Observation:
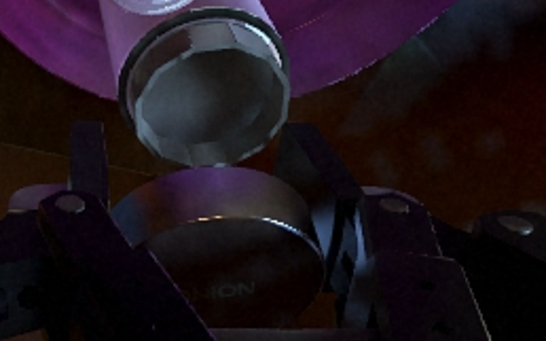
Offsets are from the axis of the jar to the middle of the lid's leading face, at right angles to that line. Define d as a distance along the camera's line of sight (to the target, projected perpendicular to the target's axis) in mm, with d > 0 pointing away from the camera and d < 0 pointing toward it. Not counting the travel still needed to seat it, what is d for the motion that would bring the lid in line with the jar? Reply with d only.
-2.9

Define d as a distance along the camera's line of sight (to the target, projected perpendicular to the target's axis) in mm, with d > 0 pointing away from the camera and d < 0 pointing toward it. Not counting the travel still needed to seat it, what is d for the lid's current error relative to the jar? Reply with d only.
2.9

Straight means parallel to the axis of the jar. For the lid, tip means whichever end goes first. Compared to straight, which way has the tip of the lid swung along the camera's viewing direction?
Toward the camera

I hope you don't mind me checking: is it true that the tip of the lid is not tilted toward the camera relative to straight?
No

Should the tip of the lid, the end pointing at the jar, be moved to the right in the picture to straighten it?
No

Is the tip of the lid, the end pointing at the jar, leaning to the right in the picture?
Yes

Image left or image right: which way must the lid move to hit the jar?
Image right
